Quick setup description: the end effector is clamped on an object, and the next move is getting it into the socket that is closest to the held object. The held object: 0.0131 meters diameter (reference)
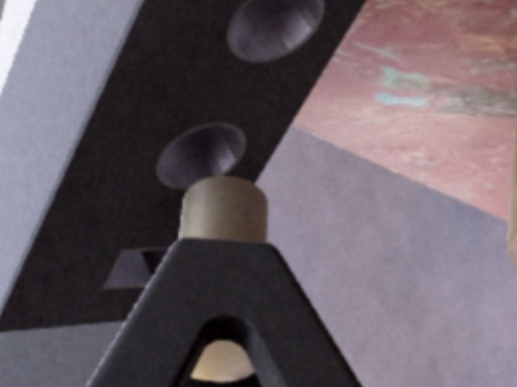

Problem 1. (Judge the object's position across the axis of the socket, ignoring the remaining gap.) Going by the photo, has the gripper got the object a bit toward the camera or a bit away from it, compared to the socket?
A bit toward the camera, 2.1 mm.
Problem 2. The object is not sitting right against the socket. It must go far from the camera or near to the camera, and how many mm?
Far from the camera, by 2.1 mm.
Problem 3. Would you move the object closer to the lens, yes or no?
No
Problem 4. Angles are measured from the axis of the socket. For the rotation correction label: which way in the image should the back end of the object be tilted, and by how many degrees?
Right, 24°
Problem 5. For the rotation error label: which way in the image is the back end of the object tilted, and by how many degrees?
Left, 24°
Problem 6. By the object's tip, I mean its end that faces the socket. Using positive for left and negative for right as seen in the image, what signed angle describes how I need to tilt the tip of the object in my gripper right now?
24°
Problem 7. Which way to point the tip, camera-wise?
Toward the camera.
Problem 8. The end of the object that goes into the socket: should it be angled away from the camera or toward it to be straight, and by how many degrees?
Toward the camera, 10°
